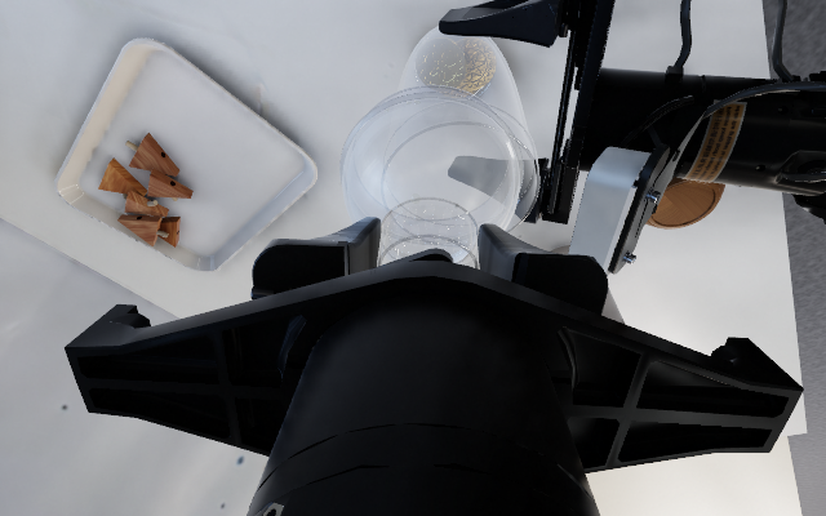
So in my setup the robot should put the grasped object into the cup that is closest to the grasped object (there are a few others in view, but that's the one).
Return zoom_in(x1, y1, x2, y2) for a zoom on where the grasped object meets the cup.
zoom_in(200, 0, 630, 430)
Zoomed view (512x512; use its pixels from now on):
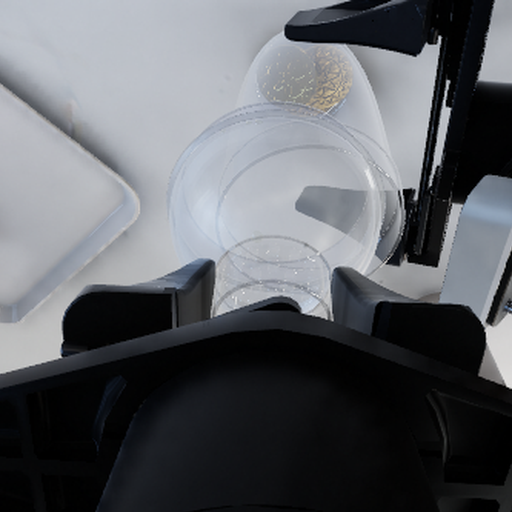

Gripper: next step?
Shift the grasped object 14.3 mm right and 22.2 mm to the far side. Then guide it straight in.

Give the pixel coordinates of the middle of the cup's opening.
(308,229)

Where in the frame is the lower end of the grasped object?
(275,192)

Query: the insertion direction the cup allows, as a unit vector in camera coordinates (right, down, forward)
[0.05, -0.74, 0.67]

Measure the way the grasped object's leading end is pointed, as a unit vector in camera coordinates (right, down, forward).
[0.05, -0.72, 0.69]

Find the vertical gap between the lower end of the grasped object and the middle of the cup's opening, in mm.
2.4

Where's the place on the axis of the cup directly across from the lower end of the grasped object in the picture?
(308,233)

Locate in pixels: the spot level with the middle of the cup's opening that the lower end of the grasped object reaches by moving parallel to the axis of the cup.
(275,189)

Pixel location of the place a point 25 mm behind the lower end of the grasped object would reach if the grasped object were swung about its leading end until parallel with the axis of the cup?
(274,230)

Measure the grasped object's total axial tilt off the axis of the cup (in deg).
1
